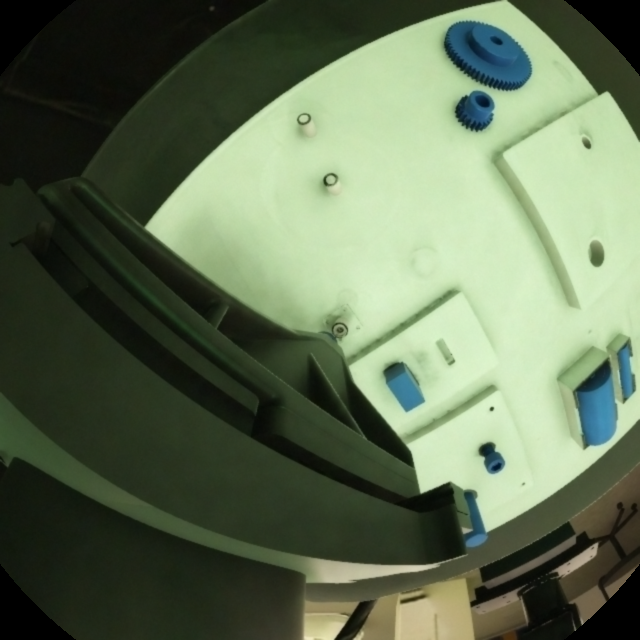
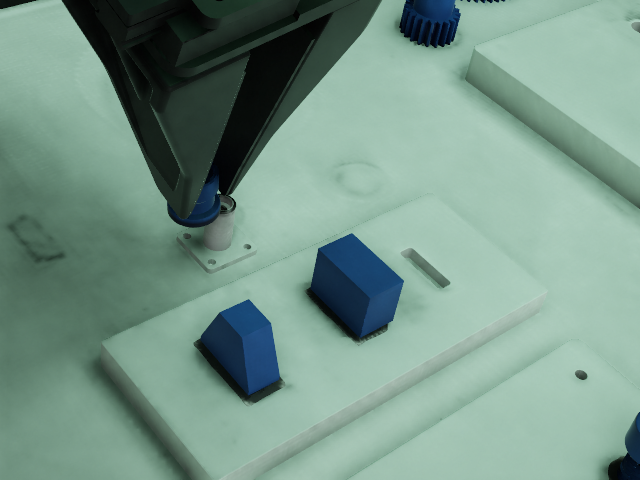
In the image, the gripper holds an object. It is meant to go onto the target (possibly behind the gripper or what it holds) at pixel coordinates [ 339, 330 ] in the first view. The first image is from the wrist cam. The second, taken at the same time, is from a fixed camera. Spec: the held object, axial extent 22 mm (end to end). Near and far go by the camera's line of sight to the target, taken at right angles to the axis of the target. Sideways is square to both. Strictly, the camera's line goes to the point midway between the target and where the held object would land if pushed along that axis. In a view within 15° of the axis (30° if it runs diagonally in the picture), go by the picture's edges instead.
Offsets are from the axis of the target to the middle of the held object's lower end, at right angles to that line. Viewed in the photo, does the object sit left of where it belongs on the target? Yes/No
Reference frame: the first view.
Yes

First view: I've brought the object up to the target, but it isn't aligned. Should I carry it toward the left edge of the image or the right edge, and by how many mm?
The right edge, 3.8 mm

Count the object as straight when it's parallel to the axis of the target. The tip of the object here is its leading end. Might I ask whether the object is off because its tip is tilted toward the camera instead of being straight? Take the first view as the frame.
Yes

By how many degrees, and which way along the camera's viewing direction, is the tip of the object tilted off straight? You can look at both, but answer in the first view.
6° toward the camera

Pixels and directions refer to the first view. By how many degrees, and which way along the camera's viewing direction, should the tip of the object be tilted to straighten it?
6° away from the camera

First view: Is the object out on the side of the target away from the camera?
Yes

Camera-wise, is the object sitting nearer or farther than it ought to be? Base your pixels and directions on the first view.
farther
